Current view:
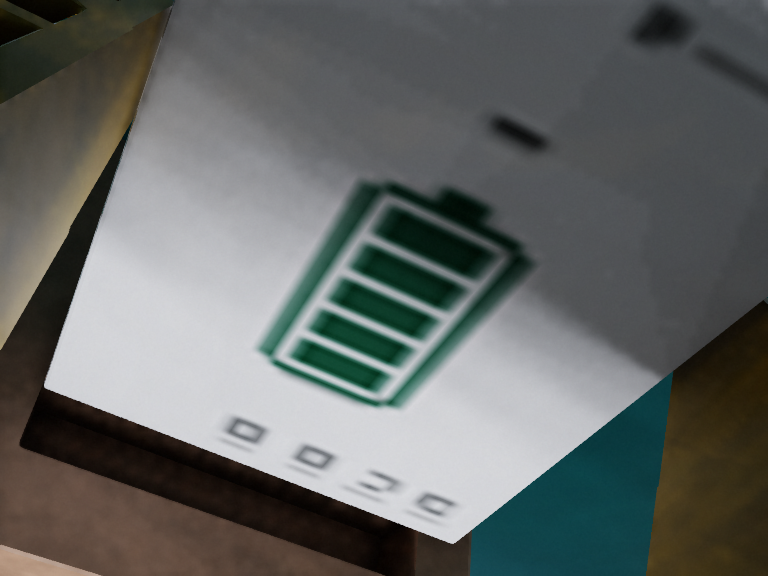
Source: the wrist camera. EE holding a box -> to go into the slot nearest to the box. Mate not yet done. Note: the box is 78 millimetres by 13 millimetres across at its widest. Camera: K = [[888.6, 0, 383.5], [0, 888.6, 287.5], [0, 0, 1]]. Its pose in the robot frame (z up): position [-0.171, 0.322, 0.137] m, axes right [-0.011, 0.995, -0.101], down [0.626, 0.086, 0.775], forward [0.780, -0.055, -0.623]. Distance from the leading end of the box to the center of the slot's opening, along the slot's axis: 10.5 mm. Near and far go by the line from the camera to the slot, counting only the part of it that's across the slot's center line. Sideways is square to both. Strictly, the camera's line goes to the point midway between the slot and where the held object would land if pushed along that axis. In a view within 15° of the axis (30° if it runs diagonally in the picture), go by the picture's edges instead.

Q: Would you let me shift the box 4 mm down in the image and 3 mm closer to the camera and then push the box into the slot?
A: Not yet. Tilt the box's tail end 9 degrees down in the image, pivoting on its leading end. Turn it 5 degrees counterclockwise, as seen from its tail end. Then make that move, and slide it straight in.
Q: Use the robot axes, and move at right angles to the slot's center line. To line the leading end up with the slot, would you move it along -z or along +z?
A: +z
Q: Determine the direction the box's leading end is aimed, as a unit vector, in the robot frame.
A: [0.90, -0.42, 0.07]
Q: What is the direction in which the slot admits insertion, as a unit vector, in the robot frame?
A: [0.84, -0.55, 0.00]
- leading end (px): (267, 441)
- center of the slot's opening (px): (242, 485)
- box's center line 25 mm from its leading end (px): (321, 368)
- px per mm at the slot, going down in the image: 5.4
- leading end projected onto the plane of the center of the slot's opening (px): (241, 461)
